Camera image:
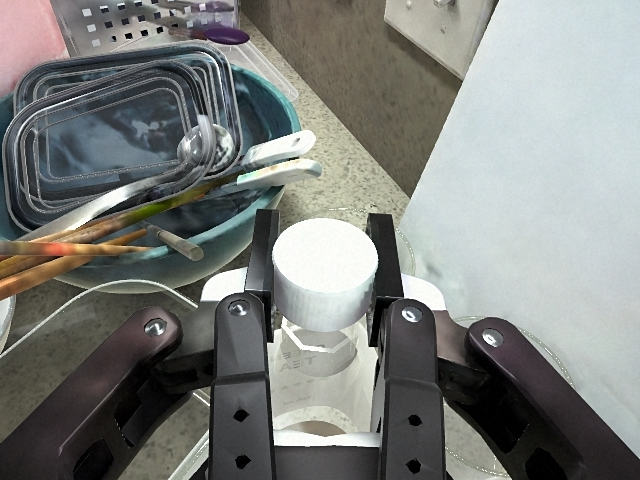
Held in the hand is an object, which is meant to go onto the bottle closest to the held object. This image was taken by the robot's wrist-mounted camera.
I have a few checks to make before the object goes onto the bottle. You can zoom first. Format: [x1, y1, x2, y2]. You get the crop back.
[230, 240, 390, 400]
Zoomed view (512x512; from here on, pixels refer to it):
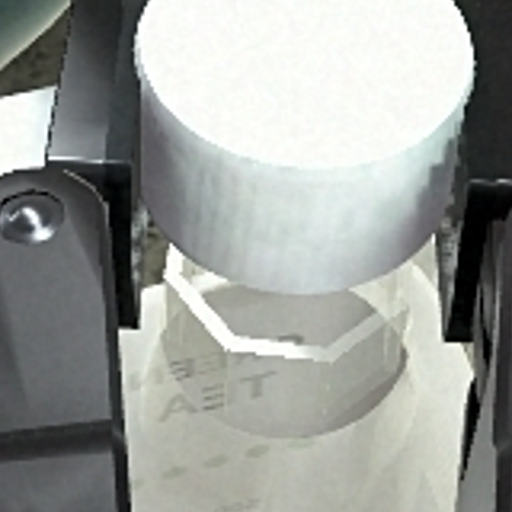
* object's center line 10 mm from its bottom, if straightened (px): [299, 98]
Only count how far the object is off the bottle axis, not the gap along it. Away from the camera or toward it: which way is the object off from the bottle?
away
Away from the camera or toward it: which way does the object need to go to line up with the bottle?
toward
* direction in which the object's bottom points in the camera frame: [-0.06, 0.72, 0.69]
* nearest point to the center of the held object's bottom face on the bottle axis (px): [295, 207]
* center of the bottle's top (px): [292, 247]
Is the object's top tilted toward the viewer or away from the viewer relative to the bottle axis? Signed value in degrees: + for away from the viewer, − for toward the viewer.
5
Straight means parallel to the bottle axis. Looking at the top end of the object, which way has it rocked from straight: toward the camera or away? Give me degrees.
Away from the camera, 5°
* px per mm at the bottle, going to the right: 10.4
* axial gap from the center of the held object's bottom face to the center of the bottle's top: 6.9 mm
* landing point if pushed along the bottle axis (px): [290, 203]
